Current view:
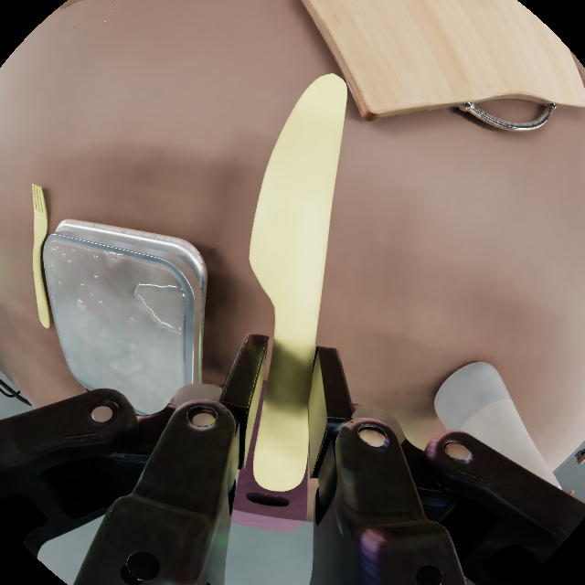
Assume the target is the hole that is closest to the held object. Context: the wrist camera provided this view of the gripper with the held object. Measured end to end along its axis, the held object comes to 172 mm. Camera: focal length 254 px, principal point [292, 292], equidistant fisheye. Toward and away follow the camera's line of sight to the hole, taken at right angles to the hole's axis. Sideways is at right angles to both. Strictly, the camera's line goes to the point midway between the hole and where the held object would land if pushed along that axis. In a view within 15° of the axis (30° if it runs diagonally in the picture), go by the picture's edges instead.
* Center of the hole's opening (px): [268, 499]
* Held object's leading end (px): [276, 489]
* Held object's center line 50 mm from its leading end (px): [286, 418]
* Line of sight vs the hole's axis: 23 degrees
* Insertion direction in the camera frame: [-0.30, 0.87, 0.39]
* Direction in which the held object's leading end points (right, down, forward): [-0.11, 0.97, 0.21]
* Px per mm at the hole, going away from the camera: 1.6
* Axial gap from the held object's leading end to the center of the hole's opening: 18.9 mm
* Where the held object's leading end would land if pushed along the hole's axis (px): [267, 500]
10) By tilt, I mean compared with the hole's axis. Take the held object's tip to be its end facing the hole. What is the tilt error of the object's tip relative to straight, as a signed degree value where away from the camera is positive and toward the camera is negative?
-4°
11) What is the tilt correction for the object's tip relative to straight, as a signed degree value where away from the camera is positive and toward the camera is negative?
+4°
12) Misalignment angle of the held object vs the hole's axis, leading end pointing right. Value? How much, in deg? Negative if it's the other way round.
15
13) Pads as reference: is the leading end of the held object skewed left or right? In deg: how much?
Right, 1 degree
